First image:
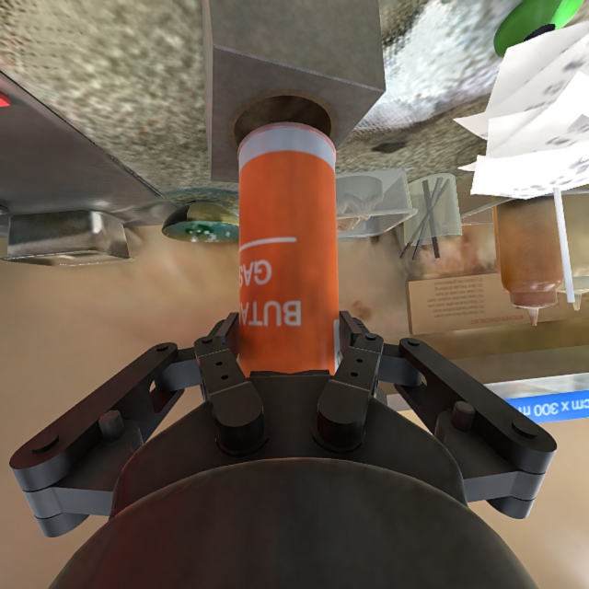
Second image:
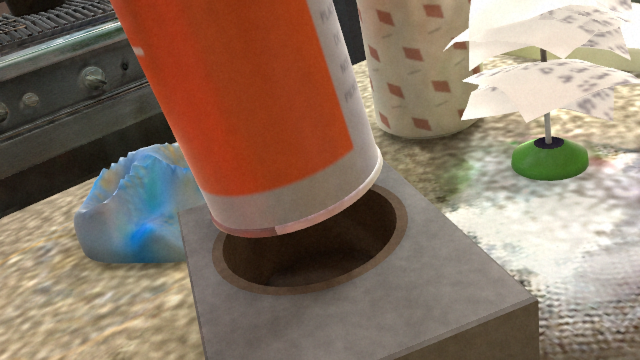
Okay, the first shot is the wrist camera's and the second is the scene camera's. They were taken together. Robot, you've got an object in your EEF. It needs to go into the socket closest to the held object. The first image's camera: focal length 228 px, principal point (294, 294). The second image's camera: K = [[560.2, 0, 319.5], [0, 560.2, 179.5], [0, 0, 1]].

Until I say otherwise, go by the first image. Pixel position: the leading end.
(287, 160)
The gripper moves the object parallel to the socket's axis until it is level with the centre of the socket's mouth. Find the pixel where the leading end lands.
(284, 133)
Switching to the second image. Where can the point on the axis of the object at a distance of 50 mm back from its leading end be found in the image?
(246, 55)
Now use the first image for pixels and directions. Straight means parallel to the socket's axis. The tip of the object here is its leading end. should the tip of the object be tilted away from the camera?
no
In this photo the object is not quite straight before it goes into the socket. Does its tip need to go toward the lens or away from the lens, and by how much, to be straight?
Toward the lens, 4.8°
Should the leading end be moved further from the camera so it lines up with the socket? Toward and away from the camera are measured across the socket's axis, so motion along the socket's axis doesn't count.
yes
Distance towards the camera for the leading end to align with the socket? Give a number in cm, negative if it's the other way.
-0.28
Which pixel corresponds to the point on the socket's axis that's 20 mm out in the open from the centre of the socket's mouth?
(285, 165)
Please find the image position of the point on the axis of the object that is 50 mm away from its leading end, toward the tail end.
(288, 231)
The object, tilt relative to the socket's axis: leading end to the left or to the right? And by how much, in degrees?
right, 4.4°
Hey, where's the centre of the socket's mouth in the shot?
(283, 136)
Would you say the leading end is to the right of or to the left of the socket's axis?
right
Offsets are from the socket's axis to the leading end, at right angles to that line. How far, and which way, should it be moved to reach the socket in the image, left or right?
1.2 mm left
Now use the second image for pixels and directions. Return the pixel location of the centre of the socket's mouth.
(308, 228)
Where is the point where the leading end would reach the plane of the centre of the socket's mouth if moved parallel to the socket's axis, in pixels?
(306, 224)
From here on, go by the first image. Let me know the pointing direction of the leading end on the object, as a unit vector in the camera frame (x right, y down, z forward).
[-0.02, -1.00, 0.06]
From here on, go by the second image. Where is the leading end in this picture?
(296, 184)
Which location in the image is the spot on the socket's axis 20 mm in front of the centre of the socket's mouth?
(297, 183)
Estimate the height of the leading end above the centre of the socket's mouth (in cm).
1.79 cm
